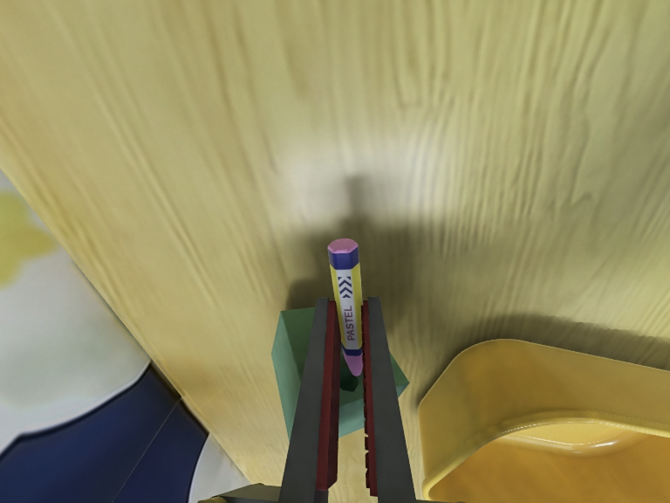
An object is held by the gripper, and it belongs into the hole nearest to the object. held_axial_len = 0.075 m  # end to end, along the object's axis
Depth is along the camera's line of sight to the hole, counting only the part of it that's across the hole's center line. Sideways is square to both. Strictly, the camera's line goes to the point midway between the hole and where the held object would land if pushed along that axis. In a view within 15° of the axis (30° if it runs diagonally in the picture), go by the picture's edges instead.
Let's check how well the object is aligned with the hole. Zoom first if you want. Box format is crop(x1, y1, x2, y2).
crop(320, 300, 430, 410)
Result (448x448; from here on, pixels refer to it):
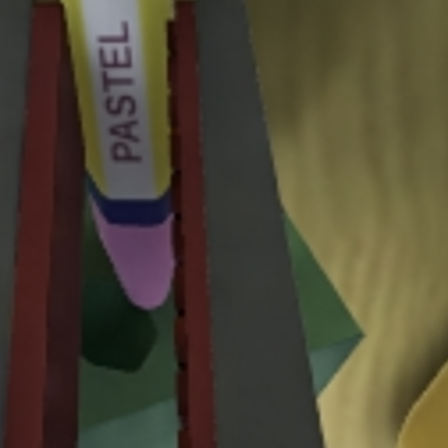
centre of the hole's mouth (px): [111, 323]
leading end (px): [147, 291]
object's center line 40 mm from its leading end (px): [122, 57]
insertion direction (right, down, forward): [-0.27, 0.83, 0.48]
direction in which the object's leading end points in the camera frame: [0.11, 0.88, 0.47]
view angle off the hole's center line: 36°
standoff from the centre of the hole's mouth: 3.3 mm
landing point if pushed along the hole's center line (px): [139, 306]
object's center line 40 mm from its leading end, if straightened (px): [264, 76]

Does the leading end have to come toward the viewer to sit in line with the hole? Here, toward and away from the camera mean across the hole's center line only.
yes

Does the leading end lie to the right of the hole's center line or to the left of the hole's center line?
right

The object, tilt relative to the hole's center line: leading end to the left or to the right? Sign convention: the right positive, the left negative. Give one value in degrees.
+20

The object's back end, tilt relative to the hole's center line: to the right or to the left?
left
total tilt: 22°
